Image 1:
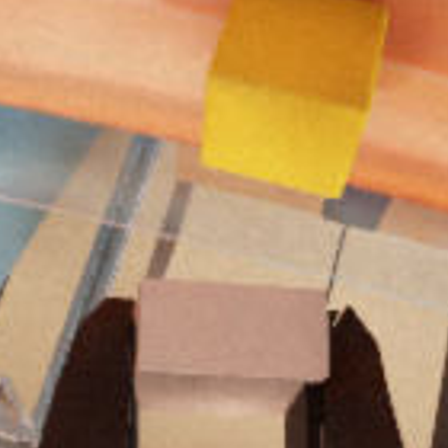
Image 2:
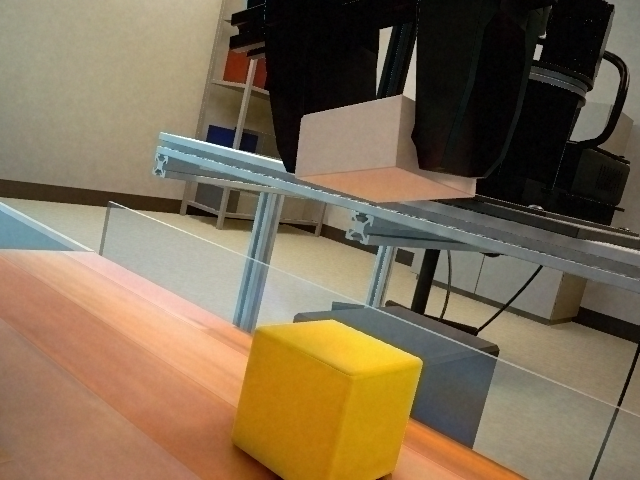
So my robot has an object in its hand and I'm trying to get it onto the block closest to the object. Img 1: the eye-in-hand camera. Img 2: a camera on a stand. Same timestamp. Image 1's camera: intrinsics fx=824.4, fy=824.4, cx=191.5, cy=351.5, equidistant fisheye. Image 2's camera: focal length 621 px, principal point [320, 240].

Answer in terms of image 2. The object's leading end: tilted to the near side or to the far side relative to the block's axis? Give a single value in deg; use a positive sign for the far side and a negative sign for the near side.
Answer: -13
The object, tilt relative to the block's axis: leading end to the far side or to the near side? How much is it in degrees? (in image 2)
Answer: Near side, 13°
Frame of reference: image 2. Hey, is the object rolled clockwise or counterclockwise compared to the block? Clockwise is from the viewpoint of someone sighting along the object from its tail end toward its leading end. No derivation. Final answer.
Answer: Clockwise
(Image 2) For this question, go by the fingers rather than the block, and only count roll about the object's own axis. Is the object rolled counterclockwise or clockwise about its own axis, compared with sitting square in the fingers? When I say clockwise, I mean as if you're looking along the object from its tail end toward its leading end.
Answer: Clockwise
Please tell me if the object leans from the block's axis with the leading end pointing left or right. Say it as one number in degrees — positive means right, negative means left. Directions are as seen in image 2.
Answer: 8
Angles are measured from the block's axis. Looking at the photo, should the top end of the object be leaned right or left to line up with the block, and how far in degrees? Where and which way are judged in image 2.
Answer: Right, 8°
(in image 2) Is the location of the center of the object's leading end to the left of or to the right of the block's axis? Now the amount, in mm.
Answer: Right, 1.4 mm
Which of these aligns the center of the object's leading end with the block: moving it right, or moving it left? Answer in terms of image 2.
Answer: Left
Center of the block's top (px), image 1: [277, 141]
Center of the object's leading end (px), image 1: [220, 312]
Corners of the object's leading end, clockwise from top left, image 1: [140, 276], [327, 289], [283, 341], [129, 332]
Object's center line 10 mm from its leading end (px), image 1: [219, 370]
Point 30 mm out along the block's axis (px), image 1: [240, 277]
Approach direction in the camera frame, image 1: [0.26, -0.89, 0.36]
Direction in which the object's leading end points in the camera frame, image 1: [0.02, -0.96, 0.27]
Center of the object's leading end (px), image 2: [384, 187]
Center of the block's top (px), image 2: [340, 342]
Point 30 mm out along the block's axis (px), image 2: [371, 217]
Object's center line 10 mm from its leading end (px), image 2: [388, 144]
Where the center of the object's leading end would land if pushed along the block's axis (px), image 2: [346, 345]
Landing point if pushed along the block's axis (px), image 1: [268, 139]
